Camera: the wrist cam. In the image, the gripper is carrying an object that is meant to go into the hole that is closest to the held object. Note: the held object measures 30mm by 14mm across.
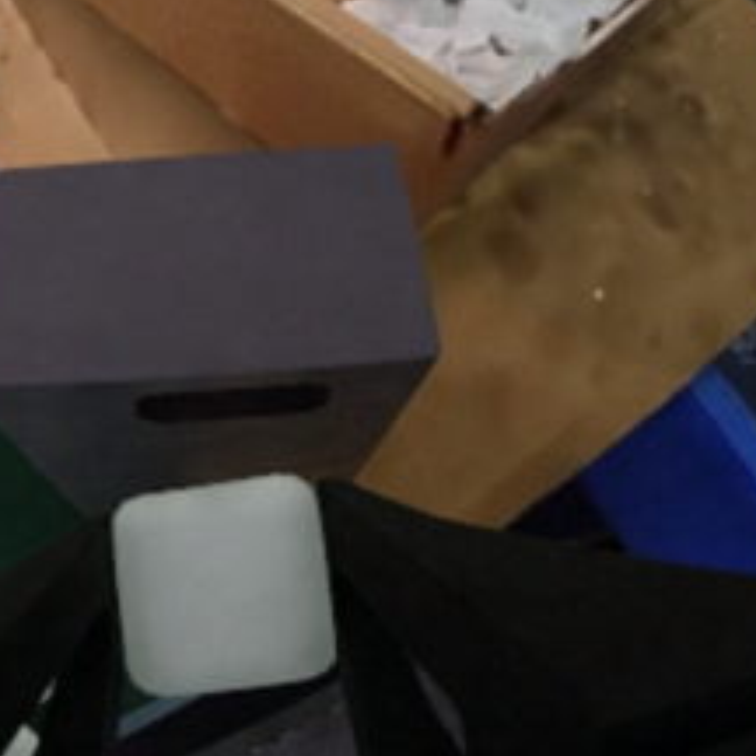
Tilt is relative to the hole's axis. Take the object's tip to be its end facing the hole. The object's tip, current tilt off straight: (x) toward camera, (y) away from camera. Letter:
x

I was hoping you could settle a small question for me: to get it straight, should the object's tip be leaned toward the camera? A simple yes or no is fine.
No

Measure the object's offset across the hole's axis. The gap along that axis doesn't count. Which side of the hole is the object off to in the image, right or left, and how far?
Left, 4.2 mm

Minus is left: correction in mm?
4.2 mm

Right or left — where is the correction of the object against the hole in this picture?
Right

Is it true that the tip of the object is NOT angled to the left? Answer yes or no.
no

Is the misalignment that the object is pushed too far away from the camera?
No

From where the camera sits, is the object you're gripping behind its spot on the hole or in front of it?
In front

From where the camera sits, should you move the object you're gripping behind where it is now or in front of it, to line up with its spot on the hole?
Behind
